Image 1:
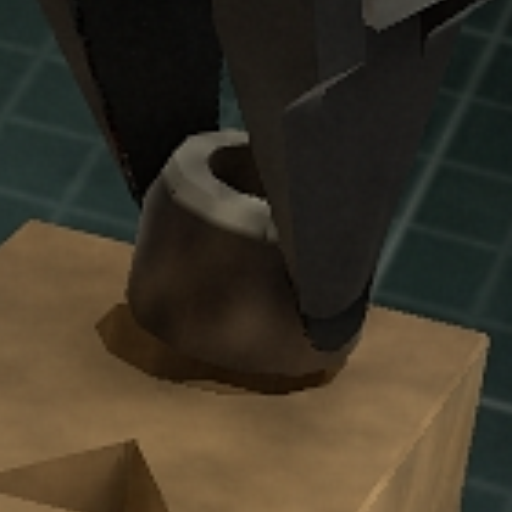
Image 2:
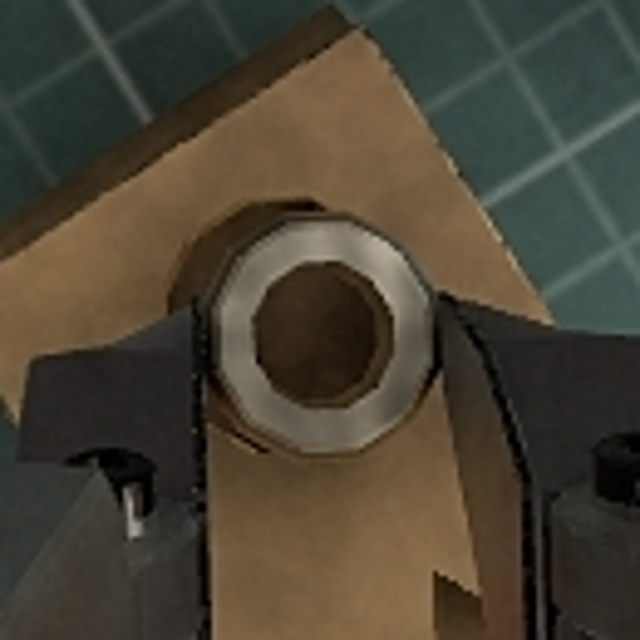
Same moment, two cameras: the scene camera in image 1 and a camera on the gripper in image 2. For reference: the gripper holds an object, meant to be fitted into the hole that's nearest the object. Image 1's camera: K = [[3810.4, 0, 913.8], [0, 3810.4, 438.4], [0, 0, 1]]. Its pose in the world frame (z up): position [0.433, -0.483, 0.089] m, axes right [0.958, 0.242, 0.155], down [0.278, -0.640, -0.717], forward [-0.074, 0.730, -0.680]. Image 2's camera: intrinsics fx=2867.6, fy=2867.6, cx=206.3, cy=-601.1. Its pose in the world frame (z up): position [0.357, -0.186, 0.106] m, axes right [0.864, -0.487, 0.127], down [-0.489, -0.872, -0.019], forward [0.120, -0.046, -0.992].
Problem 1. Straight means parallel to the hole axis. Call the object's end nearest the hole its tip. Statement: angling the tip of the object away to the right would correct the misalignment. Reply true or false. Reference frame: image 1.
true
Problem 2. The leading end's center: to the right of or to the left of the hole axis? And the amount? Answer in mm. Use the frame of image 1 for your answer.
right, 1 mm
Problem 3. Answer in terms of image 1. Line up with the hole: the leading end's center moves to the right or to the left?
left
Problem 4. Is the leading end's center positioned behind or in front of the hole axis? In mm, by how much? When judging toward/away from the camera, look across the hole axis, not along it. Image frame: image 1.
in front, 3 mm
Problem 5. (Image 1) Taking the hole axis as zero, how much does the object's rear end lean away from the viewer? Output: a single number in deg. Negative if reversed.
-4
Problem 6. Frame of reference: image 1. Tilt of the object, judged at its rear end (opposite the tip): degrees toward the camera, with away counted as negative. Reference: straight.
4°
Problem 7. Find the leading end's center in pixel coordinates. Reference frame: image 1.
(243,318)
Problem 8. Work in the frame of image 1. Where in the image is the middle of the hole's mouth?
(221,343)
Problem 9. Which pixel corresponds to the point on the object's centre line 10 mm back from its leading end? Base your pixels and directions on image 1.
(267,207)
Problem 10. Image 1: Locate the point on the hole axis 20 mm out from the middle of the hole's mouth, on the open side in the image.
(257,114)
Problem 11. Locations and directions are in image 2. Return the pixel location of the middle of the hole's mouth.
(280,323)
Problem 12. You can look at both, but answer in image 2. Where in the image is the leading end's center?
(315,334)
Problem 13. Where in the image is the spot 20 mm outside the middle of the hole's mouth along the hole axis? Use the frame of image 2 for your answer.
(267,320)
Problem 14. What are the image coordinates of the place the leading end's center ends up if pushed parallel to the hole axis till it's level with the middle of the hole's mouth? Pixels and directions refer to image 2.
(317,335)
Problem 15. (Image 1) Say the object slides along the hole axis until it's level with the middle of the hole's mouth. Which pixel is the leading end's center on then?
(236,359)
